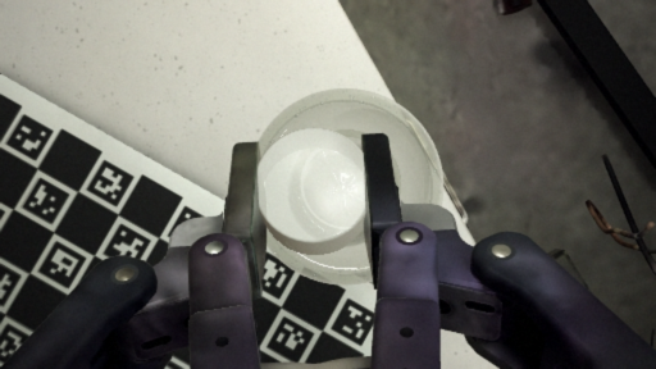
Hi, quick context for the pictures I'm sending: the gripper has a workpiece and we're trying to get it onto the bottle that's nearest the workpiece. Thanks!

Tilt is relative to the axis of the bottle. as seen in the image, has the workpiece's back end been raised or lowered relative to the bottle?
it's been raised.

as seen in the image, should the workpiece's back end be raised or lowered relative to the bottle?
it should be lowered.

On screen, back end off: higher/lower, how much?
Higher, 14°

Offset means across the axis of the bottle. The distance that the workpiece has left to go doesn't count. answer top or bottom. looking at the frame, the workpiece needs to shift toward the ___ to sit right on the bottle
top

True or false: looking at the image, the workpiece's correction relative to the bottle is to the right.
True

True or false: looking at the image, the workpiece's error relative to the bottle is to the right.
False

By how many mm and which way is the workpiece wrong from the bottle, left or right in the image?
8.4 mm left
